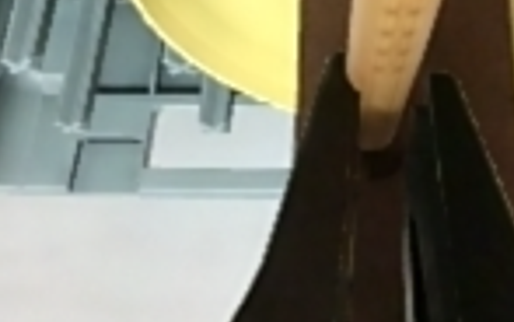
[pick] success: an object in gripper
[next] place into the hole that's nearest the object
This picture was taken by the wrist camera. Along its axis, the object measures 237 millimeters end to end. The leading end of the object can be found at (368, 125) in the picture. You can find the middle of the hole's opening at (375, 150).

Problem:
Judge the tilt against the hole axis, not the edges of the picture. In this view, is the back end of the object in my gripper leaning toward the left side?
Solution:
No
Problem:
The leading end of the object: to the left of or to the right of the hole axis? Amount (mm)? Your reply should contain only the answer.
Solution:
right, 3.8 mm
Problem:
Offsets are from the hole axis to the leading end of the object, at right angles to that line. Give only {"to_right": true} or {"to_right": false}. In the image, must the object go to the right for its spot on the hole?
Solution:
{"to_right": false}
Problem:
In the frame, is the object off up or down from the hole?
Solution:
down
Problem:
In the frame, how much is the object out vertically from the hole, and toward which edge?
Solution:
3.3 mm, toward the bottom edge
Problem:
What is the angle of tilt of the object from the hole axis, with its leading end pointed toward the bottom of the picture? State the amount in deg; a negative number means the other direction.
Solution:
-9
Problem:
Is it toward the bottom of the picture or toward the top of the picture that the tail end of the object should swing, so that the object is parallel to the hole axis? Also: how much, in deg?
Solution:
up, 9°
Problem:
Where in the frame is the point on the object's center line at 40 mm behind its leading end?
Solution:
(388, 32)
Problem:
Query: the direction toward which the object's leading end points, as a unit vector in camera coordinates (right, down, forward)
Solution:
[-0.06, 0.42, 0.91]
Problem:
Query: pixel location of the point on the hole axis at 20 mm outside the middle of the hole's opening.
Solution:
(336, 98)
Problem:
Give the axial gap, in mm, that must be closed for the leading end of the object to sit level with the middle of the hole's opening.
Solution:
17.6 mm
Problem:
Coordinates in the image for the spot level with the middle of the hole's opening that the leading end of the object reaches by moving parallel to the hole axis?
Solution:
(400, 169)
